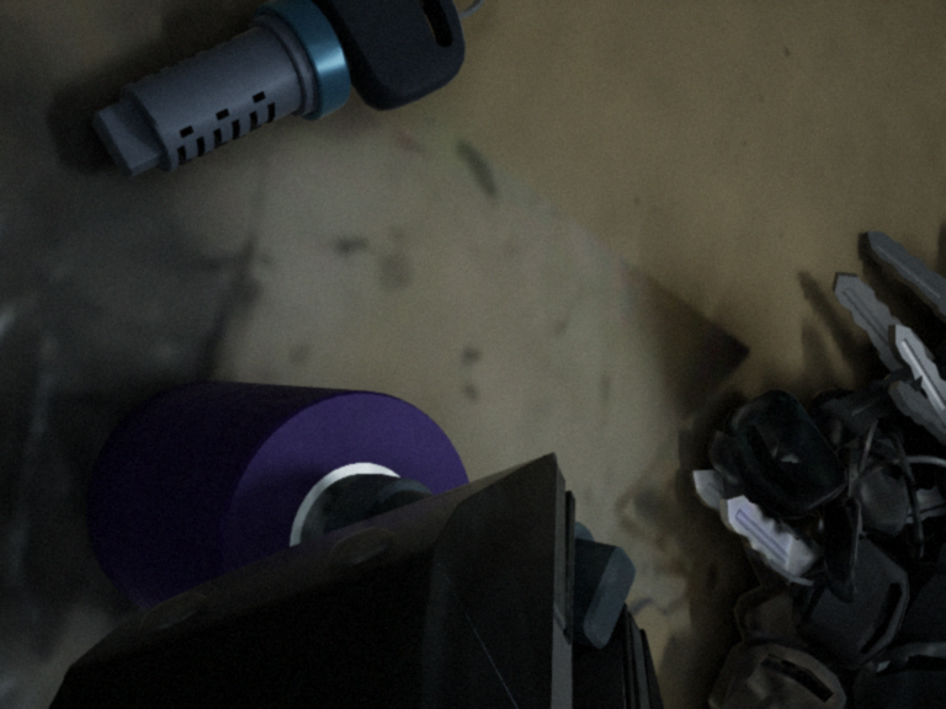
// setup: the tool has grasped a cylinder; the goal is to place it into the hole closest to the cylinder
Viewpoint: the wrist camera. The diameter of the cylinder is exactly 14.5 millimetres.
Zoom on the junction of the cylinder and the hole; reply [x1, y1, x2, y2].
[160, 179, 690, 709]
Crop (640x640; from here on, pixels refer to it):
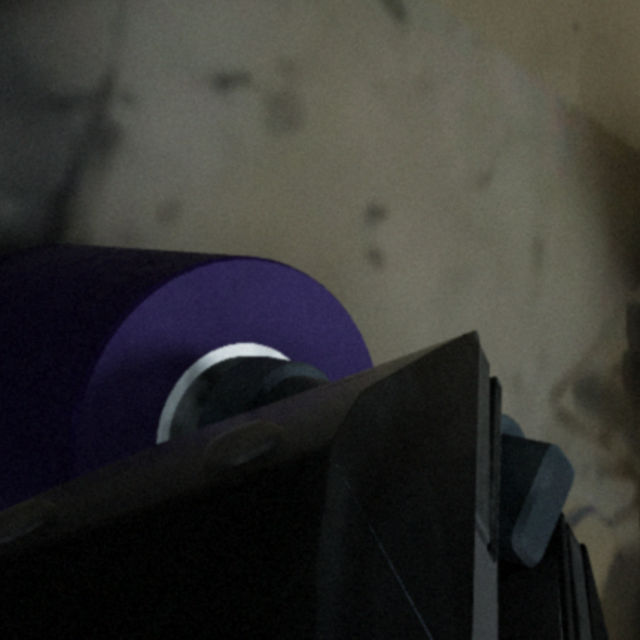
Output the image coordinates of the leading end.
(249, 435)
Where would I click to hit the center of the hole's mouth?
(240, 436)
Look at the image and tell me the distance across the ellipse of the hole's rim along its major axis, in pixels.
165 px
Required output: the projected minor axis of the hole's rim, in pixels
136 px
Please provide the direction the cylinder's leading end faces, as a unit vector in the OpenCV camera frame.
[-0.79, -0.07, 0.61]
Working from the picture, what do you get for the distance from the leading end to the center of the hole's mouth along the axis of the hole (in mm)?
6.5 mm
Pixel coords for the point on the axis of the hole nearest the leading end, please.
(277, 447)
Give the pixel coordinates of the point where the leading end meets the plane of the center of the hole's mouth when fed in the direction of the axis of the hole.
(212, 426)
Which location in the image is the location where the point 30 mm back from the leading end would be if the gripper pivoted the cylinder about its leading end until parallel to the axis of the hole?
(472, 495)
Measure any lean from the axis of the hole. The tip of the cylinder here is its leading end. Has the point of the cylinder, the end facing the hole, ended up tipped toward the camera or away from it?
Toward the camera
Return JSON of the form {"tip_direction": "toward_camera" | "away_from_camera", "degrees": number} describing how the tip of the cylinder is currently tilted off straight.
{"tip_direction": "toward_camera", "degrees": 14.7}
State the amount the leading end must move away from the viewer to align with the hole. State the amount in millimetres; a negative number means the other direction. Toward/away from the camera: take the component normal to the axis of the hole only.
3.3
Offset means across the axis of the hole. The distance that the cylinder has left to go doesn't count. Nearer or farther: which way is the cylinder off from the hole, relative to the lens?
Nearer
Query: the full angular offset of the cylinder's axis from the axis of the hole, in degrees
14.8°
